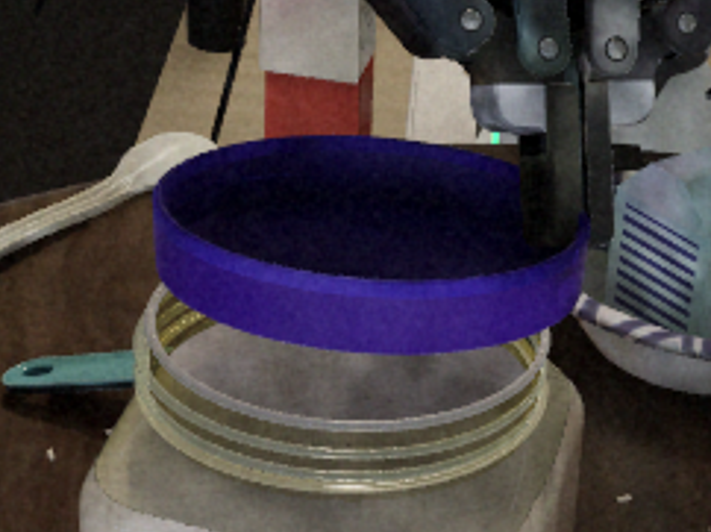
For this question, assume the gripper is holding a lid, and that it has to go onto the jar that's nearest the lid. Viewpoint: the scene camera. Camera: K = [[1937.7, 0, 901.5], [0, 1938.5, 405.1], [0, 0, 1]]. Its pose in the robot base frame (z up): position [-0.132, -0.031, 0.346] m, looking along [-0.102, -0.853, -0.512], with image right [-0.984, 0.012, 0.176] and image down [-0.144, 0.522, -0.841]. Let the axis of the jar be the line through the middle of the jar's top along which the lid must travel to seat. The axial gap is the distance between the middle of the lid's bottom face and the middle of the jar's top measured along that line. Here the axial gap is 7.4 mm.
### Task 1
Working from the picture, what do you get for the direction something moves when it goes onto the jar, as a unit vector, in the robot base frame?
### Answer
[0.00, 0.00, -1.00]
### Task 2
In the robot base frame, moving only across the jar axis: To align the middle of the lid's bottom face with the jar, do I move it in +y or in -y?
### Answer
+y
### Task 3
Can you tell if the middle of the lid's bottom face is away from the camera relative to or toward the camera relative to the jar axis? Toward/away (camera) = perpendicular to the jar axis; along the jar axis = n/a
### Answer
Away
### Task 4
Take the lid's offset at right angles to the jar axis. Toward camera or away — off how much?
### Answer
7 mm away from the camera.
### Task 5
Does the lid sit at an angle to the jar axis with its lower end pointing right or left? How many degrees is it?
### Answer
Left, 0.1°
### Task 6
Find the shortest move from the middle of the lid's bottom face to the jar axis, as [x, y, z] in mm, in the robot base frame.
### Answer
[2.9, 8.2, 0.0]
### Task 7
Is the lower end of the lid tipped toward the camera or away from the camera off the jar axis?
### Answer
Toward
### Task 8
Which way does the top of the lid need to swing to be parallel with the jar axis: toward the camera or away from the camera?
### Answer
Toward
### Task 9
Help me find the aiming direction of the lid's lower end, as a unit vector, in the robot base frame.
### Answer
[-0.02, 0.11, -0.99]
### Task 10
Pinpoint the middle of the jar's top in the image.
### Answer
[352, 317]
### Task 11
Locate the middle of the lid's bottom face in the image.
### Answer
[375, 273]
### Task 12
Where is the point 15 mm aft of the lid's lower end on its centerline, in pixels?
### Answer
[377, 211]
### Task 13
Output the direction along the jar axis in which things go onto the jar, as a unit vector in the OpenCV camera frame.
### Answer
[-0.18, 0.84, 0.51]
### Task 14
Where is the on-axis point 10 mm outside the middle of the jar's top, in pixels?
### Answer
[354, 278]
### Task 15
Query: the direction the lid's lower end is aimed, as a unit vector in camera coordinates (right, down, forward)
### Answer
[-0.15, 0.90, 0.41]
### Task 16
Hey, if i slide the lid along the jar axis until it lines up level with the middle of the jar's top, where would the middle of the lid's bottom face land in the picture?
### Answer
[373, 301]
